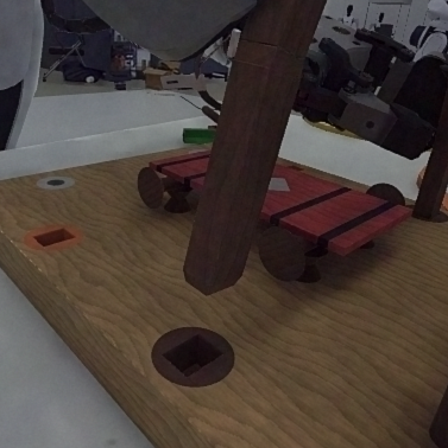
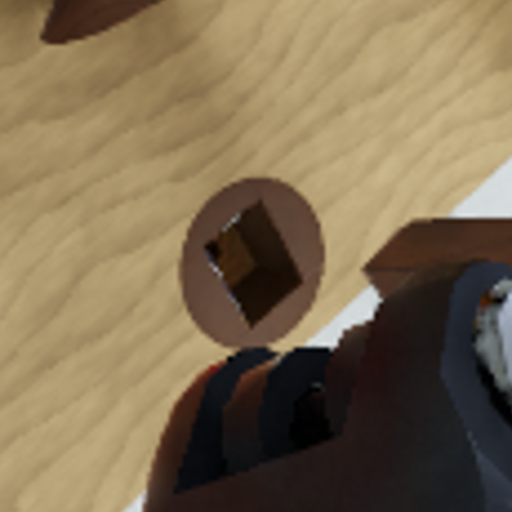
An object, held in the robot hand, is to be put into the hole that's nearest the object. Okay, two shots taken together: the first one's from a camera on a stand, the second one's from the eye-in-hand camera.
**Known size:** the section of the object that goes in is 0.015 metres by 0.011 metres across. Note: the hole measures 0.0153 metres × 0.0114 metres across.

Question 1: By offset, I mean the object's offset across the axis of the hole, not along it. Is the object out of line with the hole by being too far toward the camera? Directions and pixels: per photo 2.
No

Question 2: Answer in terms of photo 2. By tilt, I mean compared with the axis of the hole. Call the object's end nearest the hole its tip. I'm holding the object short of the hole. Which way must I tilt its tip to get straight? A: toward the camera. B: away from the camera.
A

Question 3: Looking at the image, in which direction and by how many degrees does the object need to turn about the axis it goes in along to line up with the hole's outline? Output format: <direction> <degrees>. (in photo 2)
clockwise 4

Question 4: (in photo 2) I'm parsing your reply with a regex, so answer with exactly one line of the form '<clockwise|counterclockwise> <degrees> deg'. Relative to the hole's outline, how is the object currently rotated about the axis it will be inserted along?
counterclockwise 4 deg

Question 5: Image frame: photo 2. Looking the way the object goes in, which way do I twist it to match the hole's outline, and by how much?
Clockwise, 4°

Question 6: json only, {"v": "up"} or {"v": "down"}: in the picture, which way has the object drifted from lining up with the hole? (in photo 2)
{"v": "up"}

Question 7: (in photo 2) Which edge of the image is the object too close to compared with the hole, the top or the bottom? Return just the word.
top

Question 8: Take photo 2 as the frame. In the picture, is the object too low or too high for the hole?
It's too high in the picture.

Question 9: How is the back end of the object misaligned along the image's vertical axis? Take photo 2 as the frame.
Tilted up
